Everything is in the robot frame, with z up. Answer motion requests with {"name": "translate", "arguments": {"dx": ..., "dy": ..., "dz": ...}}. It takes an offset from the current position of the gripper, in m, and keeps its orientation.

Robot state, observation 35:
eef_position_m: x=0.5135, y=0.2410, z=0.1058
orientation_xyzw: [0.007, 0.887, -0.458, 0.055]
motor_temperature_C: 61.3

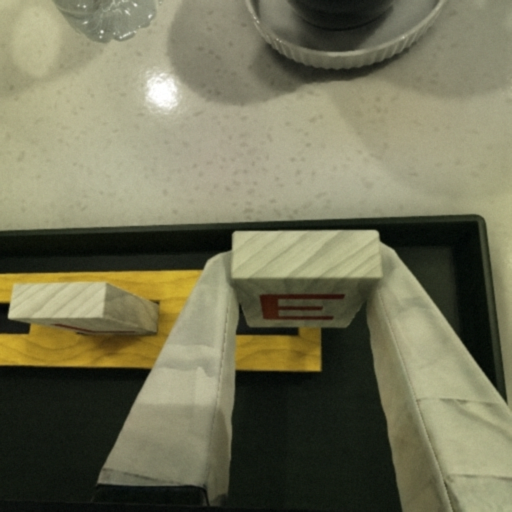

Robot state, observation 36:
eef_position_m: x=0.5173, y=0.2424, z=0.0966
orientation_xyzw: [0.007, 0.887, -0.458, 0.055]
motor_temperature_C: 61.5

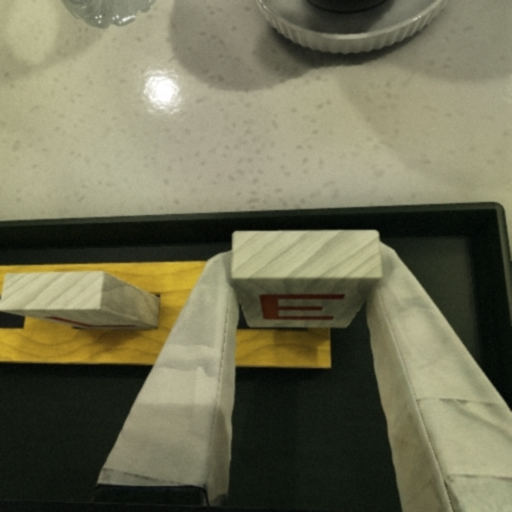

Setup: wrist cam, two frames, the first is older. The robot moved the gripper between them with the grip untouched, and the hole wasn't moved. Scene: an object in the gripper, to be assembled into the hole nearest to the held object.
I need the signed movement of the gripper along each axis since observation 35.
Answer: x=0.0038, y=0.0014, z=-0.0092
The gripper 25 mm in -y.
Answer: {"name": "translate", "arguments": {"dx": 0.0000, "dy": -0.0250, "dz": 0.0000}}
